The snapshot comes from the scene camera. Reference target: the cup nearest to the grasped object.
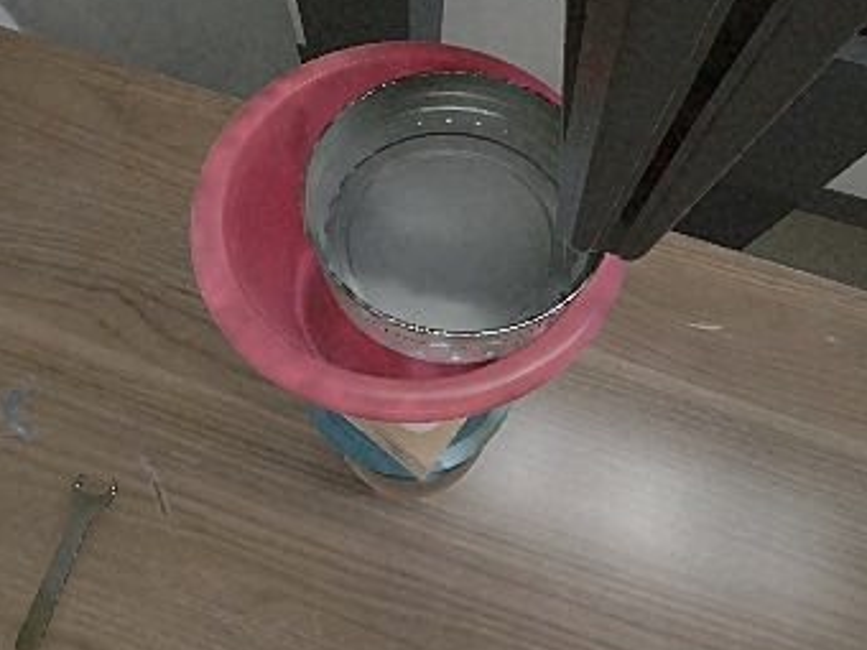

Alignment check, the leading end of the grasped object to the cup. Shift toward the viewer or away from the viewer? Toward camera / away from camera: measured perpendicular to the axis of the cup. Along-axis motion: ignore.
away

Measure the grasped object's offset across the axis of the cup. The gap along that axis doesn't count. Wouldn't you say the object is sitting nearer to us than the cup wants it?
Yes

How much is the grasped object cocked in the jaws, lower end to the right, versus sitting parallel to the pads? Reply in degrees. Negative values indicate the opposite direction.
0

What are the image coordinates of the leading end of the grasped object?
(450, 241)

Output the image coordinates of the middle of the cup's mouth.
(412, 193)

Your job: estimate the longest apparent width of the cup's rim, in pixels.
376

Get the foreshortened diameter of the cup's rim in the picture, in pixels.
320

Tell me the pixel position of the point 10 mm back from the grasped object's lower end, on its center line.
(455, 204)

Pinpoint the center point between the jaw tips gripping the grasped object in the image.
(597, 248)

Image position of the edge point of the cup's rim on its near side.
(395, 379)

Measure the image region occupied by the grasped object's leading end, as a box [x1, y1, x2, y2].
[323, 139, 575, 366]

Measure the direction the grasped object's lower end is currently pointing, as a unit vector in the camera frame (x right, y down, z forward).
[-0.02, 0.42, 0.91]

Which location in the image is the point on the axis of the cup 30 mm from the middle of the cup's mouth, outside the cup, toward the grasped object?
(413, 41)

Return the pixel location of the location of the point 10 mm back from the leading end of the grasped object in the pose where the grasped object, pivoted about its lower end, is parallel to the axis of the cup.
(455, 204)

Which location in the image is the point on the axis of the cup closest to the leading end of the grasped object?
(412, 179)

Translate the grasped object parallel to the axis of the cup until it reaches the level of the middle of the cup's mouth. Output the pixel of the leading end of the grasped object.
(448, 253)
